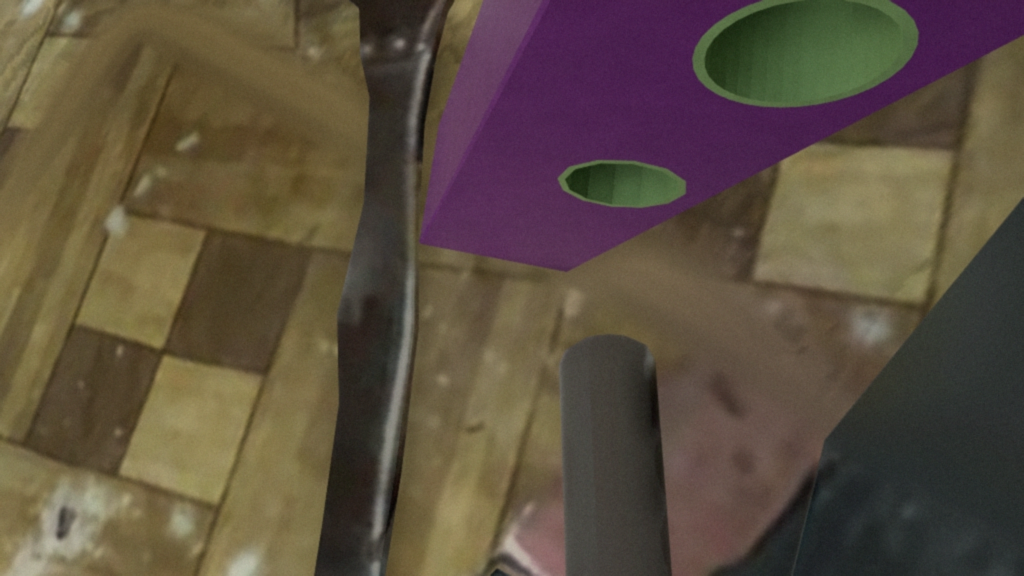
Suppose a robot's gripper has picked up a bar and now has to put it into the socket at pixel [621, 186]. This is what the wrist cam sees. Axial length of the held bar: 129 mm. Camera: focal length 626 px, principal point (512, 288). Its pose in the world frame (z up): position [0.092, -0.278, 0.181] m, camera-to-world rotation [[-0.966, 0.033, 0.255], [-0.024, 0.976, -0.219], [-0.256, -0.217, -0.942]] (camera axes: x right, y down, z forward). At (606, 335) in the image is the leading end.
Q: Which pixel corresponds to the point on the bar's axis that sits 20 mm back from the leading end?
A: (610, 434)
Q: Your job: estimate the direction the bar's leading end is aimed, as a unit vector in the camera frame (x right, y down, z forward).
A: [0.00, -0.96, 0.29]
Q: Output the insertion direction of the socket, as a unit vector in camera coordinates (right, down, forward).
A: [0.13, -0.97, 0.19]
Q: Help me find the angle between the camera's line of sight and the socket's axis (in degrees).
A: 69
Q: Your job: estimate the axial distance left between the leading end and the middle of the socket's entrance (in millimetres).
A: 25
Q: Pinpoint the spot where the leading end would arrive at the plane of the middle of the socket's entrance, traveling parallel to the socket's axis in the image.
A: (618, 221)
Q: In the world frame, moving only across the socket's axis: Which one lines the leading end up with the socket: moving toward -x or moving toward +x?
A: -x
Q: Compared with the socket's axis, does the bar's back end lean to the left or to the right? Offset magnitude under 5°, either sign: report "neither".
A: Right
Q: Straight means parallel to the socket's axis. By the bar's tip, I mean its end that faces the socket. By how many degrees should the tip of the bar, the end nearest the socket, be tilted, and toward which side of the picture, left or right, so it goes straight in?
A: 8° to the right
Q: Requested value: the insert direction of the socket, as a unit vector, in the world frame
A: [-0.11, -0.99, 0.00]
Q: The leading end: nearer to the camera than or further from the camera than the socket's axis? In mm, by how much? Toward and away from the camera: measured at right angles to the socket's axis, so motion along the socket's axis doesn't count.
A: 21 mm further
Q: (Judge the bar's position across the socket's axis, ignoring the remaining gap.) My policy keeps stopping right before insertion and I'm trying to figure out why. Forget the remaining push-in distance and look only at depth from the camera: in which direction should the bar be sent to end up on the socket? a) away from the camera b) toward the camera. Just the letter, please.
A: b
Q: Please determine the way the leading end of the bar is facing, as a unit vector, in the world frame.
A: [0.05, -1.00, -0.07]
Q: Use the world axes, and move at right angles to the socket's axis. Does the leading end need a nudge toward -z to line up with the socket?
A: No
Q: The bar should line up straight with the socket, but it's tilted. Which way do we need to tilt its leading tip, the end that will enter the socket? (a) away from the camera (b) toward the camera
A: b
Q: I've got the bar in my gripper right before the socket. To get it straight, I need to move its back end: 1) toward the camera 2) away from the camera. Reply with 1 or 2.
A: 2
